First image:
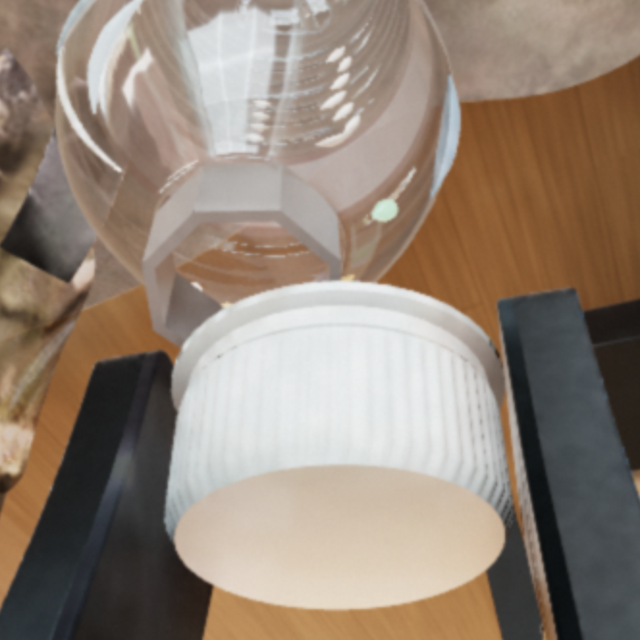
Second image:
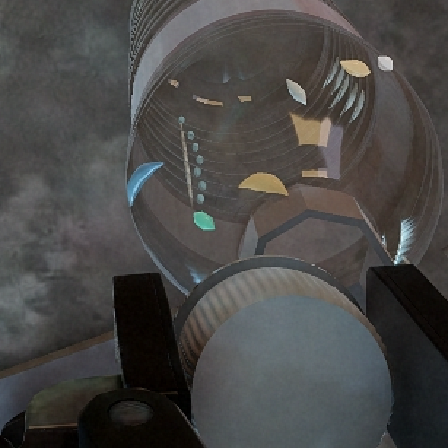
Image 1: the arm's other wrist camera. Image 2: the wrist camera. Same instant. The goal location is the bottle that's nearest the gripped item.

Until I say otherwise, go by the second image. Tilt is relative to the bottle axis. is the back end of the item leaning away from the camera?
no

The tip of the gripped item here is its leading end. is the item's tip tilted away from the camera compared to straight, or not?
yes

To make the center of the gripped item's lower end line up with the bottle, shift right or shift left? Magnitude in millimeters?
11 mm right

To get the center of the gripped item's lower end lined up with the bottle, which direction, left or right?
Right

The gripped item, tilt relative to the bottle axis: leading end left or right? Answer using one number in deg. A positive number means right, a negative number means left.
-7

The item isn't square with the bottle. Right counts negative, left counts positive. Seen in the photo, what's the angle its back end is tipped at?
-7°
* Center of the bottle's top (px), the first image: (244, 296)
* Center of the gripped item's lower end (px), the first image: (338, 391)
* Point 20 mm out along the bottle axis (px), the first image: (233, 413)
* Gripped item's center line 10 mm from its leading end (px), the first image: (339, 487)
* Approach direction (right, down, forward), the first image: [-0.04, -0.62, 0.78]
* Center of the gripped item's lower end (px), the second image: (268, 358)
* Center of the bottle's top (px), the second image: (319, 277)
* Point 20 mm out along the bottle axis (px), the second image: (342, 337)
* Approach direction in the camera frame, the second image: [0.05, -0.22, 0.97]
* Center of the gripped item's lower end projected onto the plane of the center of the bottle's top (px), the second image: (252, 290)
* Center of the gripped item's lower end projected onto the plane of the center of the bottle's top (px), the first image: (331, 262)

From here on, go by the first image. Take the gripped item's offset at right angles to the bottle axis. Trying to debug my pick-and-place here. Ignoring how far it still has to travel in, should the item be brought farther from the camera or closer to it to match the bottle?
Farther

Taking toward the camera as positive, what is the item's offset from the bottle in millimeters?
5 mm
